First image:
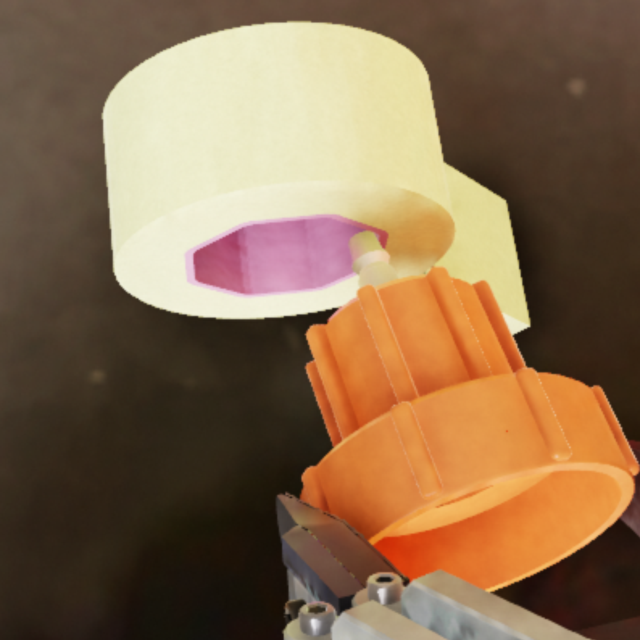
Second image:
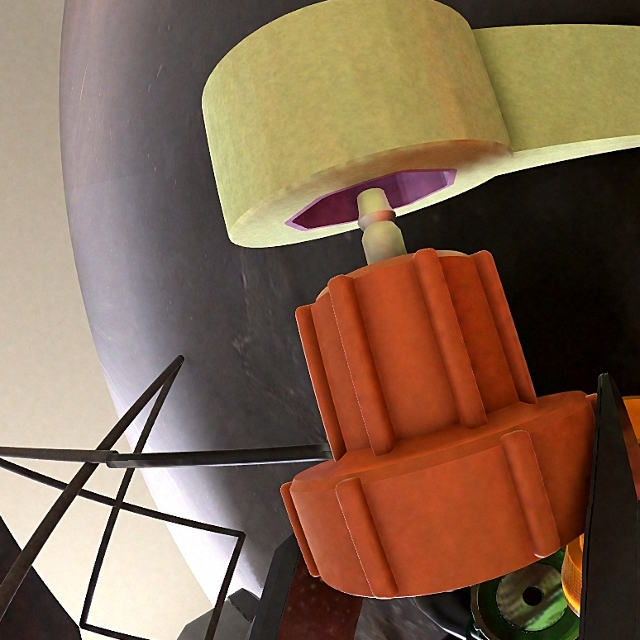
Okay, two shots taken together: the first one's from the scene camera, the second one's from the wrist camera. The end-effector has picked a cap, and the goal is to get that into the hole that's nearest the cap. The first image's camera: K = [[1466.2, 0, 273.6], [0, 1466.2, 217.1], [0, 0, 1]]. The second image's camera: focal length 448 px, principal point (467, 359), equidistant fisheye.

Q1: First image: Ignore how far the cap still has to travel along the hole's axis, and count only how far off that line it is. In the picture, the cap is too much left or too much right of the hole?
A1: Too much right
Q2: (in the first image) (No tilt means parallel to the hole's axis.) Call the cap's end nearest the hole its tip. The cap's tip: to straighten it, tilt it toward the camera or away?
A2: Toward, by 9°.
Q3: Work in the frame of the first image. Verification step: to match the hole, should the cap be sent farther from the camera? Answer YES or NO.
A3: YES
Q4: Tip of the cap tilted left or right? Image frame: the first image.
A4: Left
